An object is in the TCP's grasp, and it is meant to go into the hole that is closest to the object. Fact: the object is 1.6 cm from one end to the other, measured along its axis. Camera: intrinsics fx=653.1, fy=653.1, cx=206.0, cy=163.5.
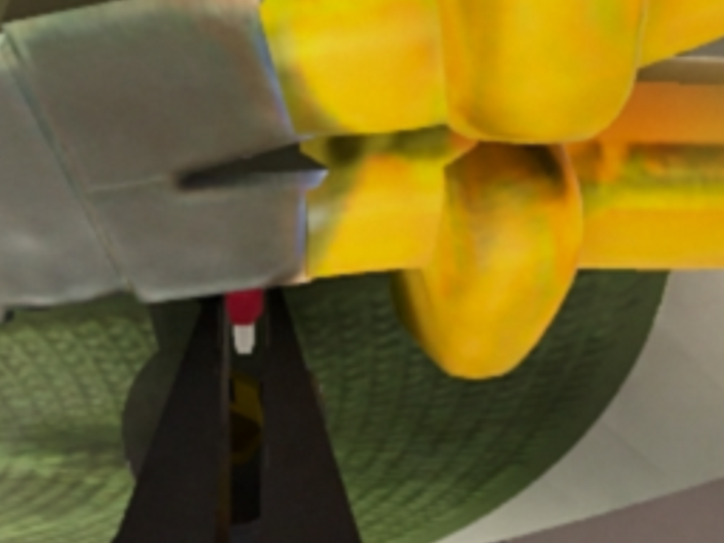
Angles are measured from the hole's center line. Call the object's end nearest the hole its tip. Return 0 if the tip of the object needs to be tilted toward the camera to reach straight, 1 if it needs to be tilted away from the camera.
0
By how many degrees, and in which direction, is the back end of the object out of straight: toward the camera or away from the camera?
4°, toward the camera
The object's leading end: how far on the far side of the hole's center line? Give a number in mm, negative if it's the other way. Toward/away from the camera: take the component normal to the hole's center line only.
7
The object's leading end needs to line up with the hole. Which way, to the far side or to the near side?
Near side
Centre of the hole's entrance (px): (223, 414)
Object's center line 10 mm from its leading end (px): (241, 306)
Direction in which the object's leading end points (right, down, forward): [0.06, 0.66, 0.75]
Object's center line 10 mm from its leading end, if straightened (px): (238, 301)
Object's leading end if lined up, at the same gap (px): (221, 404)
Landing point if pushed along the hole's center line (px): (244, 357)
